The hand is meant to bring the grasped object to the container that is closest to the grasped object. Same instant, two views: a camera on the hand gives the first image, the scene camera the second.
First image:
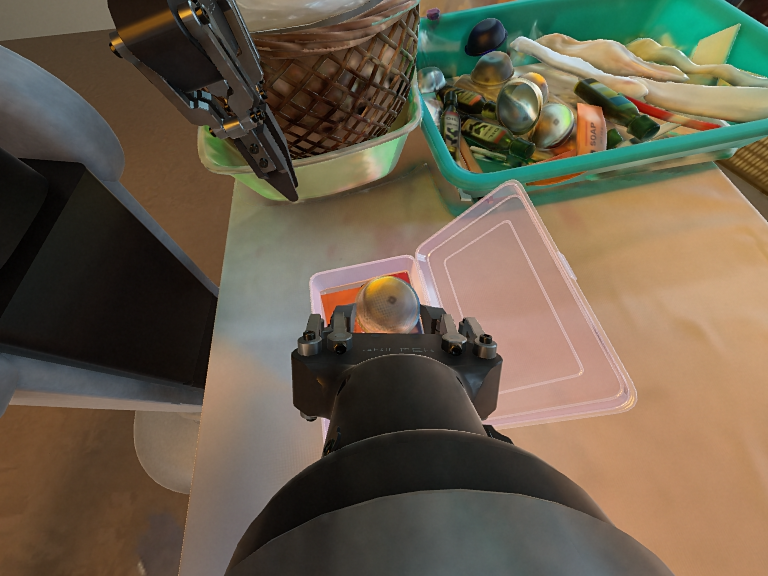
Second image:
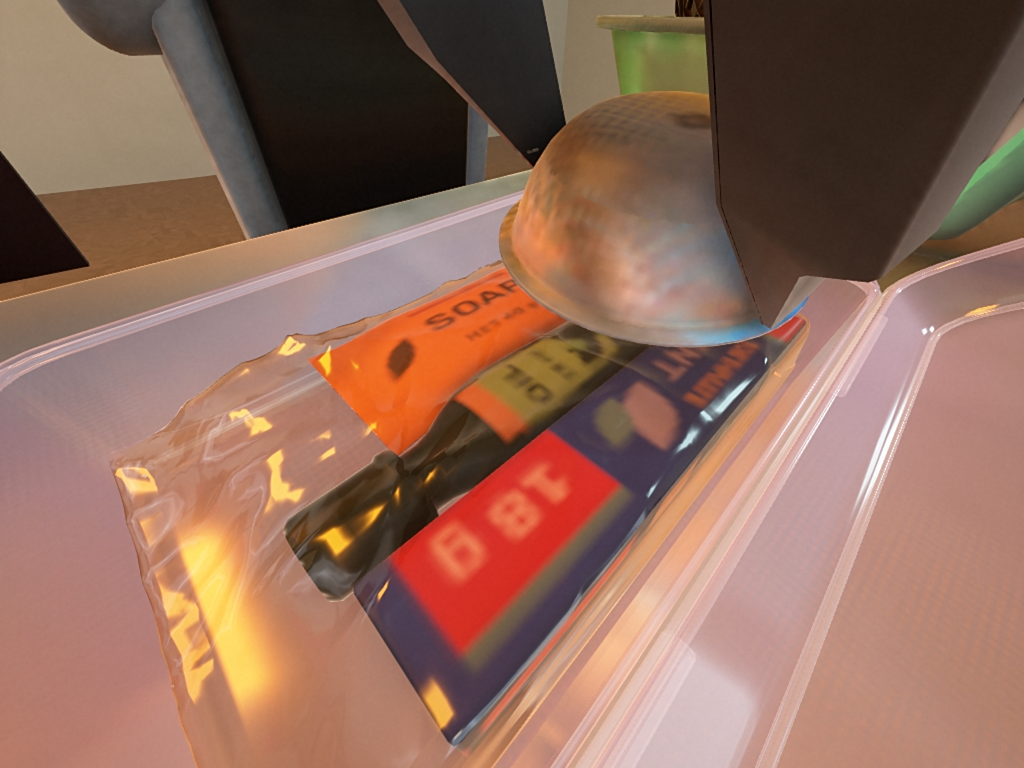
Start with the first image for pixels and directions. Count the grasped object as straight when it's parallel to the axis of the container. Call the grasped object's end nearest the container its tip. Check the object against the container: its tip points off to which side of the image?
Left

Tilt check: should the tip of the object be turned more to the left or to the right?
right

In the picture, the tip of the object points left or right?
left

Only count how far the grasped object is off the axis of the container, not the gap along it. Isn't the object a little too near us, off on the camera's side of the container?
No

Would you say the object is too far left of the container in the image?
No

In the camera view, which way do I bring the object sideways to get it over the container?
To the left

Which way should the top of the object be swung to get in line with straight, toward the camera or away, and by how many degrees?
Away from the camera, 6°
